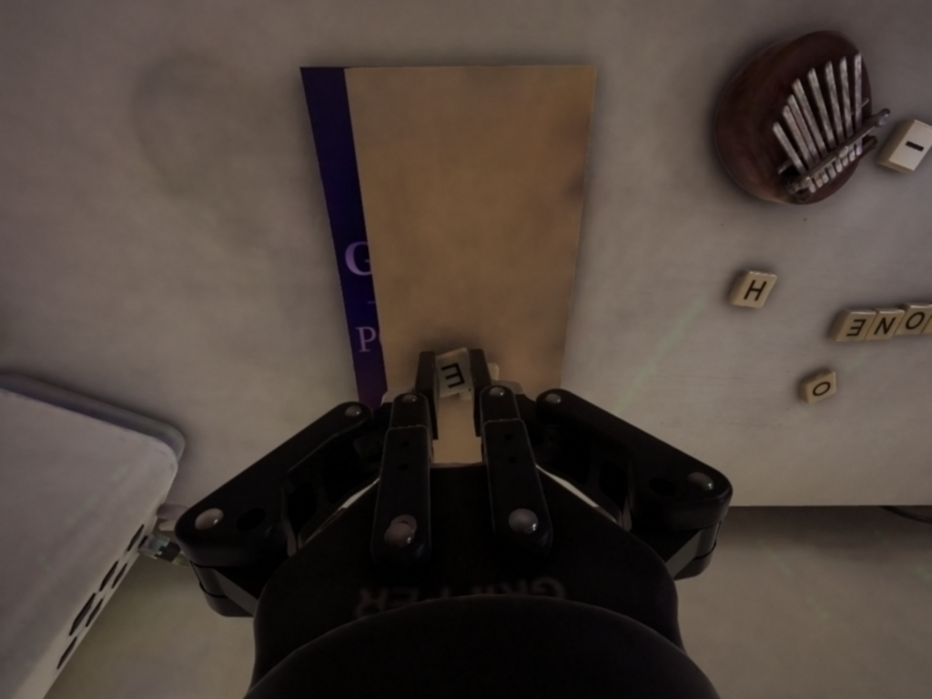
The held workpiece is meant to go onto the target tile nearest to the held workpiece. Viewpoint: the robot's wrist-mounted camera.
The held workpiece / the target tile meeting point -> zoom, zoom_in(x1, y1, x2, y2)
zoom_in(390, 250, 580, 440)
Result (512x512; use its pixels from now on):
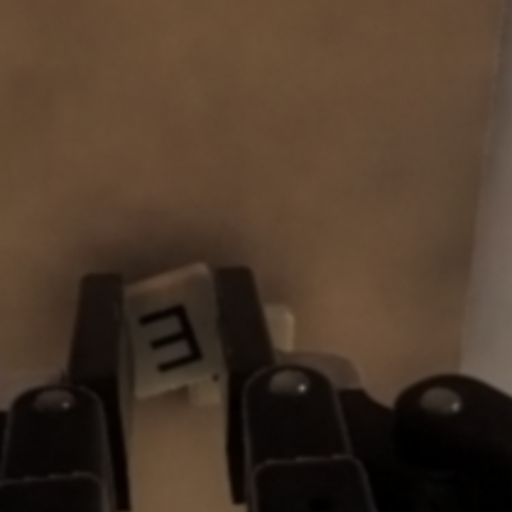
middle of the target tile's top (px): (241, 361)
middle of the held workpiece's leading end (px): (170, 325)
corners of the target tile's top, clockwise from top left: (187, 319), (294, 312), (292, 401), (190, 408)
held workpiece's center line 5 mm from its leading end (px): (170, 338)
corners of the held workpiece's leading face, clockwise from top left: (98, 294), (205, 259), (239, 355), (136, 388)
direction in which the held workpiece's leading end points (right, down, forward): [-0.06, -0.38, 0.92]
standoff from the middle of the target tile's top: 5.0 mm
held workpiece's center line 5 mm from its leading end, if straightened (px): (172, 340)
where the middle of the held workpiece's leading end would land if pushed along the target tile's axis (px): (168, 310)
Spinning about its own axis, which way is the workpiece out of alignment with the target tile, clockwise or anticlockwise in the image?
It's out anticlockwise.
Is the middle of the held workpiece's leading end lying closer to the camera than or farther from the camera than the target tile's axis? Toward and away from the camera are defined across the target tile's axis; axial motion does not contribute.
closer
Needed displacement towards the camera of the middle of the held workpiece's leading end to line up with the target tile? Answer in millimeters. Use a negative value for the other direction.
-13.5
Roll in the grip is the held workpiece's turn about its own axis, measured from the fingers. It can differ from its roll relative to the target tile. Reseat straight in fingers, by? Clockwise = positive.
+16°
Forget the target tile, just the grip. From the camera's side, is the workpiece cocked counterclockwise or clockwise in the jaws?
counterclockwise
